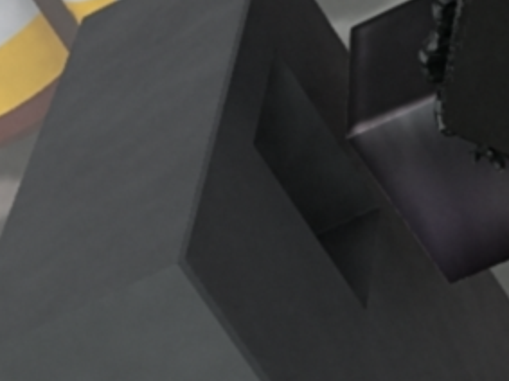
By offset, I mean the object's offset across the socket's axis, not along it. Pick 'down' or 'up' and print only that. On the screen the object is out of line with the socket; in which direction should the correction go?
up
